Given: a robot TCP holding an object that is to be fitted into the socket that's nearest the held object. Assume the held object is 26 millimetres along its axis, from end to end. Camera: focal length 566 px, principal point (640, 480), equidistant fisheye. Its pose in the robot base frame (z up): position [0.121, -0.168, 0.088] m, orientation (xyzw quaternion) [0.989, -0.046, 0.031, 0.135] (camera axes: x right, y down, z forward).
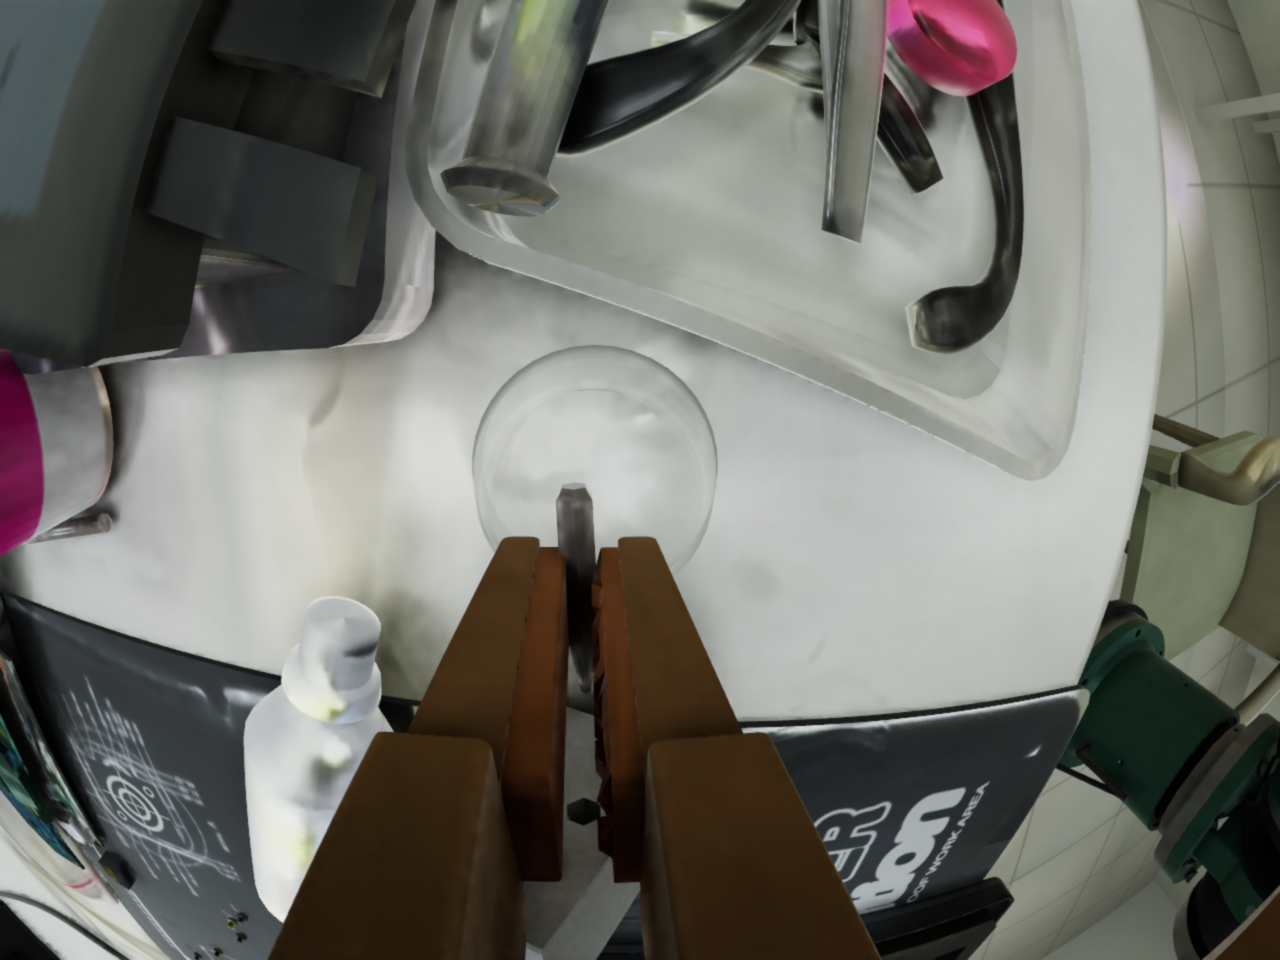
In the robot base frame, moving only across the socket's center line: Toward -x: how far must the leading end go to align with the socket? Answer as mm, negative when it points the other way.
1.6
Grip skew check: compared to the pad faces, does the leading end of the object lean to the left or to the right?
Right
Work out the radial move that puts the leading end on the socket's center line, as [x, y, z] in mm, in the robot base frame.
[-1.6, 0.1, 0.1]
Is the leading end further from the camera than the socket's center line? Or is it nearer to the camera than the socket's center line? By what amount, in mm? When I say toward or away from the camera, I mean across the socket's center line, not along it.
0.0 mm
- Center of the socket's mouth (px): (583, 811)
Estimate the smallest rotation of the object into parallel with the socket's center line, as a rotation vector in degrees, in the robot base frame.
[0, 0, -1]
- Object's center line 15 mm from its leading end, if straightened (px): (580, 582)
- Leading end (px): (586, 689)
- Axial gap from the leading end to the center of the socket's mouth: 23.1 mm
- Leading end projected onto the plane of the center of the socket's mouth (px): (594, 810)
